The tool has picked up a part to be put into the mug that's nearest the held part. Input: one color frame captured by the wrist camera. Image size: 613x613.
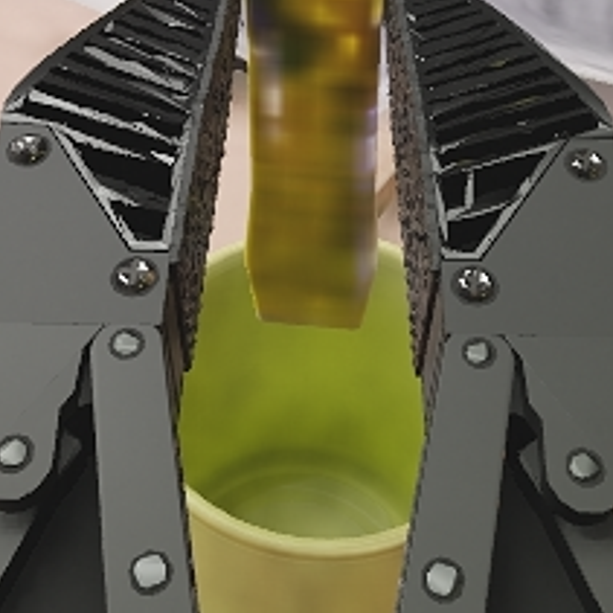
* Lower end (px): (311, 314)
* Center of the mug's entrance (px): (322, 367)
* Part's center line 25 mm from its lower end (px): (311, 224)
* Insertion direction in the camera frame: [-0.07, 0.78, 0.62]
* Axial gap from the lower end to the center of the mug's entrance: 2.4 mm
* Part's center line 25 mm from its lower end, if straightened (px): (318, 230)
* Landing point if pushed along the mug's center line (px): (310, 322)
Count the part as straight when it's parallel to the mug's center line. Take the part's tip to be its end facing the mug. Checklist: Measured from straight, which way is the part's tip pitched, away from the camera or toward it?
The tip is pitched 3.7° toward the camera.
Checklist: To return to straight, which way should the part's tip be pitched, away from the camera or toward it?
The tip should be pitched 3.7° away from the camera.
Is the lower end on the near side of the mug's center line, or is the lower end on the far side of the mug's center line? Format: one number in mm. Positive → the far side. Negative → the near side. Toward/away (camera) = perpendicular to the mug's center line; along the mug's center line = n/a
11.4
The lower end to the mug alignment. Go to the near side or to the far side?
Near side
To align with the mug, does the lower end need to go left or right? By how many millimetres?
3.3 mm right
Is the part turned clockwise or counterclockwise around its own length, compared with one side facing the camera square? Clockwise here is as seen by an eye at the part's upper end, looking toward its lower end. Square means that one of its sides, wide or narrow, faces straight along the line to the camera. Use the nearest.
Clockwise
